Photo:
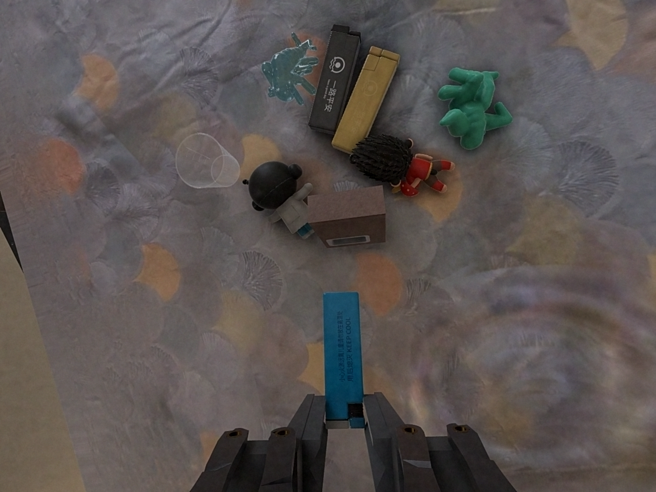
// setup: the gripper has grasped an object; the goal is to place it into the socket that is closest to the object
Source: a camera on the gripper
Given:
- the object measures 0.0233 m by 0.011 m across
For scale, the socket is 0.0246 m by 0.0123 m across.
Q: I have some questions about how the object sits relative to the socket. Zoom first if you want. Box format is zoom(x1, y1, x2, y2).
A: zoom(180, 150, 440, 410)
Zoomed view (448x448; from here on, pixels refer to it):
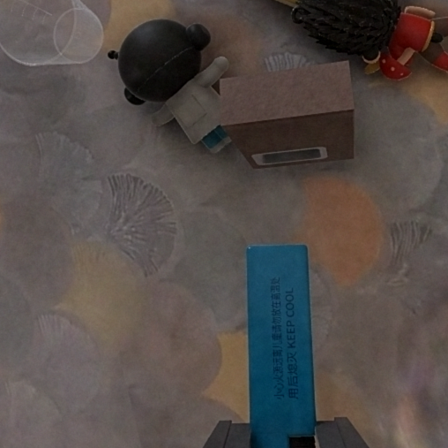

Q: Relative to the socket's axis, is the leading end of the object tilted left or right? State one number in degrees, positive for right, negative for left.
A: +1

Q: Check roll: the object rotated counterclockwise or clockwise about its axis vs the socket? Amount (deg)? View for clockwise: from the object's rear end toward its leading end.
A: clockwise, 9°

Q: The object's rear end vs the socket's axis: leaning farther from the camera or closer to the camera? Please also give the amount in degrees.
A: farther, 5°
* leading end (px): [276, 245]
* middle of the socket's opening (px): [290, 156]
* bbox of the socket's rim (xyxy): [257, 148, 321, 163]
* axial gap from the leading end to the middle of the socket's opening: 0.0356 m
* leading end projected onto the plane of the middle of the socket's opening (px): [271, 157]
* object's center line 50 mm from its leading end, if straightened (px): [284, 388]
